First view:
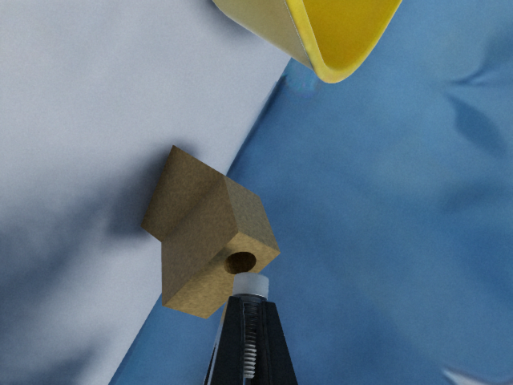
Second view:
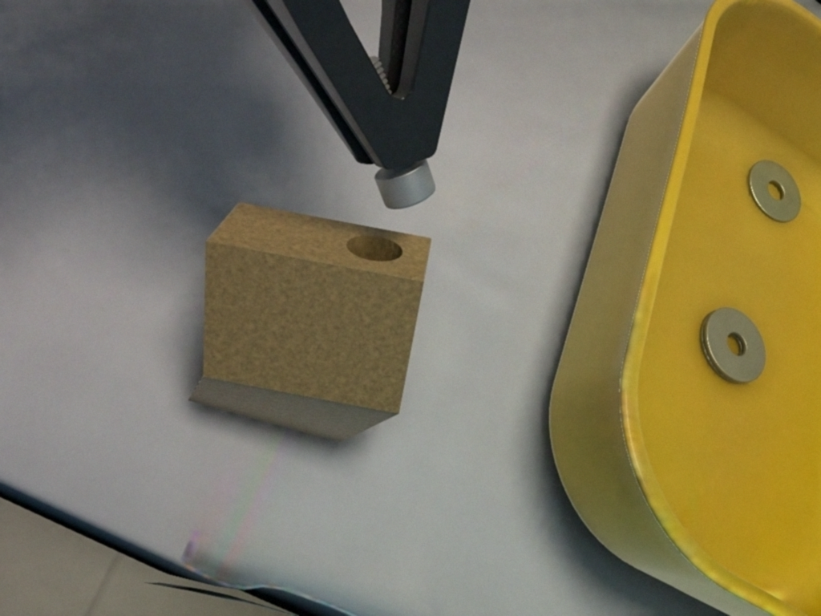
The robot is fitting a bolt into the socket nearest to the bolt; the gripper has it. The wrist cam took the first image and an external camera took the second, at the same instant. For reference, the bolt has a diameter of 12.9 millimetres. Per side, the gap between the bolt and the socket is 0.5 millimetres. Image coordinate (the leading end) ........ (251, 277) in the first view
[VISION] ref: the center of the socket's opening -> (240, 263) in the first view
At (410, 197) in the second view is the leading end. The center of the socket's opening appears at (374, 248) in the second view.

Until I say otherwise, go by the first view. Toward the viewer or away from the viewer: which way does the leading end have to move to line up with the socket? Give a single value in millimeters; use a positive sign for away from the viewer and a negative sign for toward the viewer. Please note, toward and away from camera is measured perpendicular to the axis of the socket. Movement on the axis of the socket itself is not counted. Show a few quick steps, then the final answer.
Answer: The first view: leading end at (251, 277), socket at (240, 263)
The second view: leading end at (410, 197), socket at (374, 248)
Let g be the gap along the axis, d the offset away from the first view's camera, and s the offset to the right in the first view
s ≈ 3.2 mm
In the first view it looks 6.0 mm out along the axis: 0.77 g + 0.64 d - 0.01 s = 6.0
In the second view it looks 13.1 mm out along the axis: 0.9 g - 0.31 d - 0.3 s = 13.1
Solving: g = 13.3 mm, d = -6.6 mm
Answer: 6.6
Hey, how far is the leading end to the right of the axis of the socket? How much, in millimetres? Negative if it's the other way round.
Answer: 3.2
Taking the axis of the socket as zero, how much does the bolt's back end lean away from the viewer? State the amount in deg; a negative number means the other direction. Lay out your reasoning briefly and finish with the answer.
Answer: If it were straight, the bolt would be seen about 53° from end-on
It's seen about 74° from end-on
Its back end leans 74 - 53 = 21° away from the viewer, so its leading end points toward the viewer
Answer: 21
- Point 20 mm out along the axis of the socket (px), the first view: (250, 304)
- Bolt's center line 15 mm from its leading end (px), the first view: (247, 318)
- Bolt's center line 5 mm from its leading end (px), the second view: (404, 178)
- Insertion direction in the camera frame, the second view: [-0.16, 0.86, 0.49]
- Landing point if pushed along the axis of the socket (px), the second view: (402, 247)
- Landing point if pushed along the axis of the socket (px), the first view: (244, 251)
